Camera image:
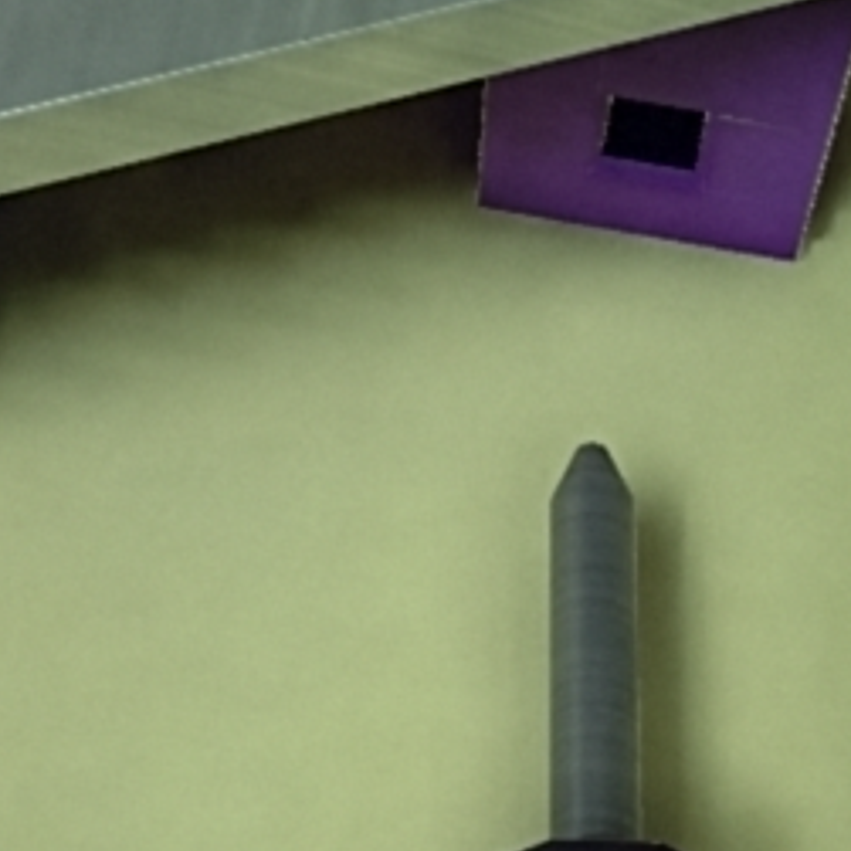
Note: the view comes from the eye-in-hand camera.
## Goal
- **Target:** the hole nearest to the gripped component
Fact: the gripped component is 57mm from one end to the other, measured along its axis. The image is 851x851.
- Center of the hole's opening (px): (652, 140)
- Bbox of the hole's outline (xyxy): [601, 100, 704, 179]

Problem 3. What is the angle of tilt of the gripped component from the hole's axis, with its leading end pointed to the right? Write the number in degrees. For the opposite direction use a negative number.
-10

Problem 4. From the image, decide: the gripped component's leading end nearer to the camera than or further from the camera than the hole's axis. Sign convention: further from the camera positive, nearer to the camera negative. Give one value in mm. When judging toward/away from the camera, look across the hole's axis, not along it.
-2.4

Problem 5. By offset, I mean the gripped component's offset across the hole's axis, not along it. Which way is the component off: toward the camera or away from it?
Toward the camera, 2.4 mm.

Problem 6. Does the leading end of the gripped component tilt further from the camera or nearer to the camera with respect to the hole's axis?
Further

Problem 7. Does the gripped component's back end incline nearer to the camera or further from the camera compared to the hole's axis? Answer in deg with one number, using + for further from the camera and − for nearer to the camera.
-6
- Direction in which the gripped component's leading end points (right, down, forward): [0.02, -0.88, 0.48]
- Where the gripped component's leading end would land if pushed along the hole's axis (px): (657, 116)
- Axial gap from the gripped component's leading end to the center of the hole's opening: 24.7 mm
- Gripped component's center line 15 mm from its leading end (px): (593, 666)
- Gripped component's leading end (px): (591, 448)
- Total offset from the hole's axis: 2.4 mm
